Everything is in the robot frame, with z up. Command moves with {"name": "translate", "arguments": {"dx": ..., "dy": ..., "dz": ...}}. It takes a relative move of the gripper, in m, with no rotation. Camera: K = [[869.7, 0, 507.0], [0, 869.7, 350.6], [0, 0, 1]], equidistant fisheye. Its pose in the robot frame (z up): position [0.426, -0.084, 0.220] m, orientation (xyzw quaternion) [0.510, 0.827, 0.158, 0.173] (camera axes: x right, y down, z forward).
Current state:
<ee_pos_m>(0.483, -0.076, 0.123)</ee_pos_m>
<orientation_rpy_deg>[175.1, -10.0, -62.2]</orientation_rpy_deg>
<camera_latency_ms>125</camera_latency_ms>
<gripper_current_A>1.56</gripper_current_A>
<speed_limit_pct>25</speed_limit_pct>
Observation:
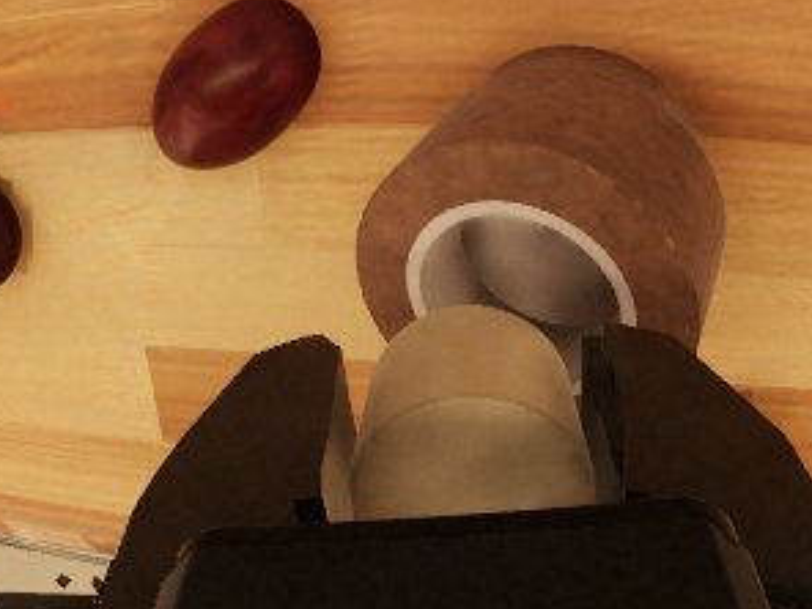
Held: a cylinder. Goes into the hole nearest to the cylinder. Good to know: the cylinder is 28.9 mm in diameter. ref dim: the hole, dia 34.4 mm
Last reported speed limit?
25%
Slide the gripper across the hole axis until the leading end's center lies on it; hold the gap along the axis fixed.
{"name": "translate", "arguments": {"dx": 0.000, "dy": 0.000, "dz": 0.000}}
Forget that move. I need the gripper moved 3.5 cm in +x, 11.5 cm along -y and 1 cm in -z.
{"name": "translate", "arguments": {"dx": 0.035, "dy": -0.115, "dz": -0.010}}
